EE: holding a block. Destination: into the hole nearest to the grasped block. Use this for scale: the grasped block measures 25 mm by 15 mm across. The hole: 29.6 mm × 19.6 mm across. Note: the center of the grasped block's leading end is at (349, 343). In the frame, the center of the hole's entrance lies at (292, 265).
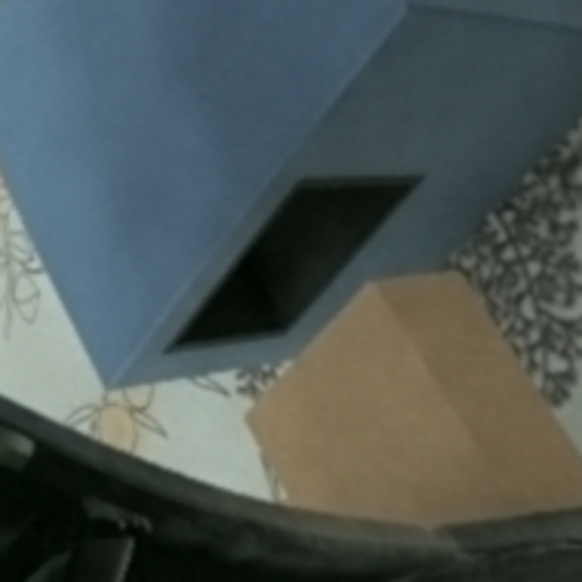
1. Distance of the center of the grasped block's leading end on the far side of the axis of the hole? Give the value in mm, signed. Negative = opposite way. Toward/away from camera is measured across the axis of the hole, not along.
-12.4
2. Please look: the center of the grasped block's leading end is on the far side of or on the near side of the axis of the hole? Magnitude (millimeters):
Near side, 12.4 mm
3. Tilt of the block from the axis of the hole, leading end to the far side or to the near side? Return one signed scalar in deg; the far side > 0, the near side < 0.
-0.7
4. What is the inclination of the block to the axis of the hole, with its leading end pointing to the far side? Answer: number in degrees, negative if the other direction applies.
-0.7
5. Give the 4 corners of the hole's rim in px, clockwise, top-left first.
(299, 187), (414, 183), (286, 329), (173, 346)
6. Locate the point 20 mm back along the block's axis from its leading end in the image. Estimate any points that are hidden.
(444, 498)
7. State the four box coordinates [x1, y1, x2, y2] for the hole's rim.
[173, 183, 414, 346]
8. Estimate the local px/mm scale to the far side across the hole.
3.4
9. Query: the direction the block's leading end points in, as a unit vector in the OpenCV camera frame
[-0.53, -0.80, 0.29]
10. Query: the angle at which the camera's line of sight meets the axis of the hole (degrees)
66.1 degrees
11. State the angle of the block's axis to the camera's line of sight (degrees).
70.8 degrees
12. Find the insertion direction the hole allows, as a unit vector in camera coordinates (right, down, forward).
[-0.54, -0.79, 0.30]
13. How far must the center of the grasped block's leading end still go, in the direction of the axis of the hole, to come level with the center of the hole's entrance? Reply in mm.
16.8 mm
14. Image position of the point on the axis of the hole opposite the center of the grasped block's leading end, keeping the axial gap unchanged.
(360, 378)
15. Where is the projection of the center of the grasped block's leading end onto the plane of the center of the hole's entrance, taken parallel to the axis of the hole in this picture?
(276, 222)
